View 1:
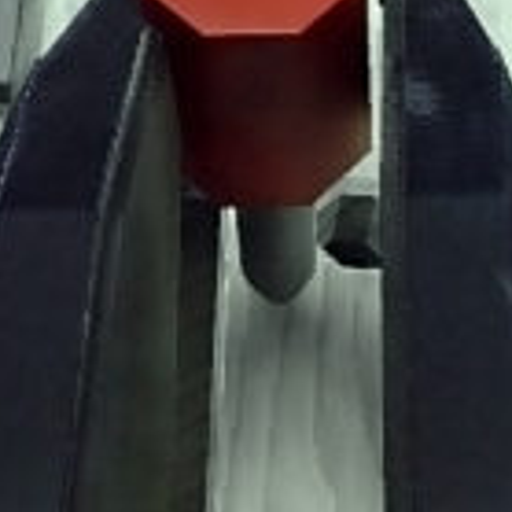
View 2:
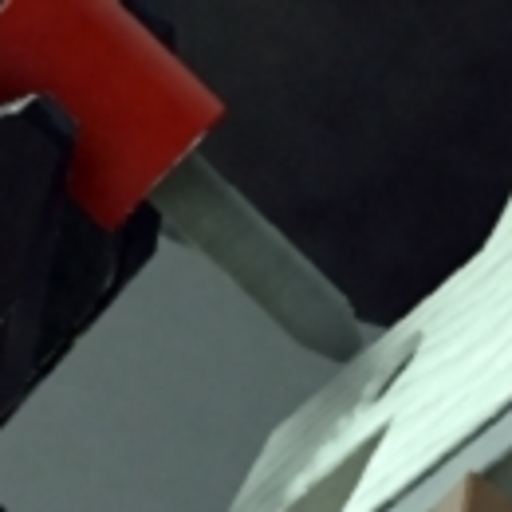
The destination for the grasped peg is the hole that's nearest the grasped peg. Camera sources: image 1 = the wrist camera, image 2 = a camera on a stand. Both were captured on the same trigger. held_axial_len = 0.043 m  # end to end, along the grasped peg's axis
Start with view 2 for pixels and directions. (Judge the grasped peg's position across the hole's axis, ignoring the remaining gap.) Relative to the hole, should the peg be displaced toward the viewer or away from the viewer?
Toward the viewer
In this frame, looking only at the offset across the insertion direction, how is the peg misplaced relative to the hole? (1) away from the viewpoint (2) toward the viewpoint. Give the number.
1
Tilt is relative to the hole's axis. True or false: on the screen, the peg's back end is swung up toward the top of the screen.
True
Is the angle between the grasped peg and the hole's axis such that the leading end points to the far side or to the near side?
Near side
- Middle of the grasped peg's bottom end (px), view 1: (280, 288)
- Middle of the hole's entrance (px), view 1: (361, 224)
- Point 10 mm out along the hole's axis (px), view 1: (378, 152)
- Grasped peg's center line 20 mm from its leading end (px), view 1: (269, 143)
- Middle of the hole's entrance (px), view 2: (389, 372)
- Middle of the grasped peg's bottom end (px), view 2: (354, 353)
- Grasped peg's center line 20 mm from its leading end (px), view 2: (192, 195)
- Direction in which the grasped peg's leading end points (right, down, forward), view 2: [0.72, 0.69, 0.11]
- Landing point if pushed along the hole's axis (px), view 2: (368, 364)
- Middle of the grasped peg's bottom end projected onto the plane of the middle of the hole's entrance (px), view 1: (278, 299)
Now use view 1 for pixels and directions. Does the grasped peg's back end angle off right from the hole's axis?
No
